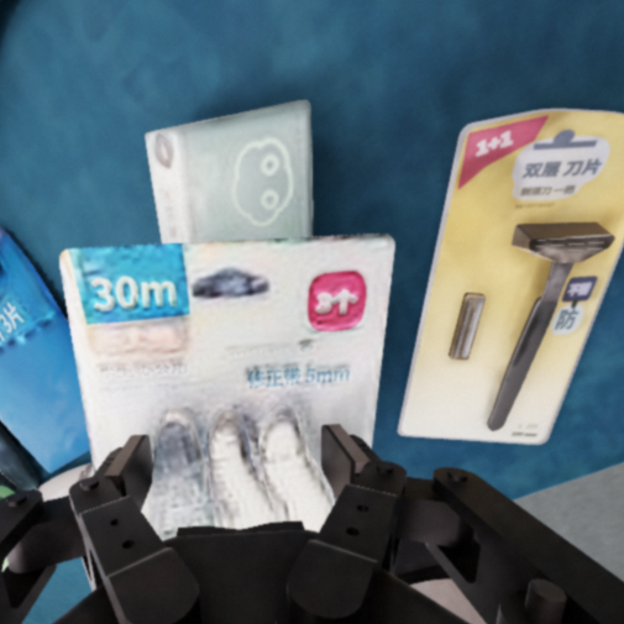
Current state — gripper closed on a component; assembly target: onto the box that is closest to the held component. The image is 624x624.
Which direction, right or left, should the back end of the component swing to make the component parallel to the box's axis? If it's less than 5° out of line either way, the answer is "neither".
Left
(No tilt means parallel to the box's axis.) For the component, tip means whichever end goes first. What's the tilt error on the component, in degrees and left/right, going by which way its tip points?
6.9° left
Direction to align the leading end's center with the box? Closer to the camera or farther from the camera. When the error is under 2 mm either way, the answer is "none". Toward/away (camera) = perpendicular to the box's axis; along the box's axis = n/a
none
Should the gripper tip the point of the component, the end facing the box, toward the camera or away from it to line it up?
Toward the camera
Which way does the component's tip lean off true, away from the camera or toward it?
Away
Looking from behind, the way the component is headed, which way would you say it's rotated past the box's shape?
Clockwise.
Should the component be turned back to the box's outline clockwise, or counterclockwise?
counterclockwise
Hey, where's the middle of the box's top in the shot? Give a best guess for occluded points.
(247, 401)
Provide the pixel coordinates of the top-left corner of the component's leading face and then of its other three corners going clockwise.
(57, 248), (392, 233), (368, 597), (118, 612)
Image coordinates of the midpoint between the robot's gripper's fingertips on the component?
(236, 448)
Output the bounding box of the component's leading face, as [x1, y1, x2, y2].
[57, 233, 392, 612]
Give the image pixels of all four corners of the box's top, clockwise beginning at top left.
(137, 127), (312, 98), (316, 572), (211, 568)
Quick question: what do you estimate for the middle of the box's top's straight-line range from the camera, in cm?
20.2 cm
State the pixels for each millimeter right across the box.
1.7
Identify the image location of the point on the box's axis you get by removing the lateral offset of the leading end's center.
(238, 448)
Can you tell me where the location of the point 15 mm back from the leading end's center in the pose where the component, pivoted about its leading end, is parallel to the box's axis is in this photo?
(233, 469)
